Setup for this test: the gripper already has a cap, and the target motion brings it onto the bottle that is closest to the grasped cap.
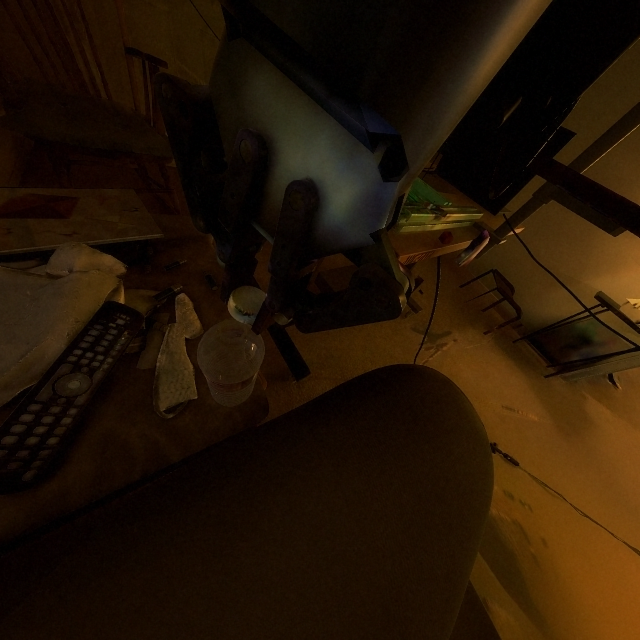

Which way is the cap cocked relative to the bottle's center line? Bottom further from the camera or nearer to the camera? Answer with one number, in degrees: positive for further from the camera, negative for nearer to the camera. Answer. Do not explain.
-1
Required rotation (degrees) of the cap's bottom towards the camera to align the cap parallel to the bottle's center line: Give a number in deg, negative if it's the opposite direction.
-1
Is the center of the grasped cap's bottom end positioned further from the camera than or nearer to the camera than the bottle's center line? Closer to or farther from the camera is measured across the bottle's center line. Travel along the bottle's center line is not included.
Nearer
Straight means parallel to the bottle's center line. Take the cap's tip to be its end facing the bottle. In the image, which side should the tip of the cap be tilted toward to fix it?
Right
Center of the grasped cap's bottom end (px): (248, 308)
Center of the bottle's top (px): (232, 328)
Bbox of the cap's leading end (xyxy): [227, 293, 267, 324]
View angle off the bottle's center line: 31 degrees
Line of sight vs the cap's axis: 39 degrees
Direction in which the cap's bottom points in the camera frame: [-0.51, 0.54, 0.67]
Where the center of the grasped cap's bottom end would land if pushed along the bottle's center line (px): (246, 331)
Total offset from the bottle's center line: 11.2 mm
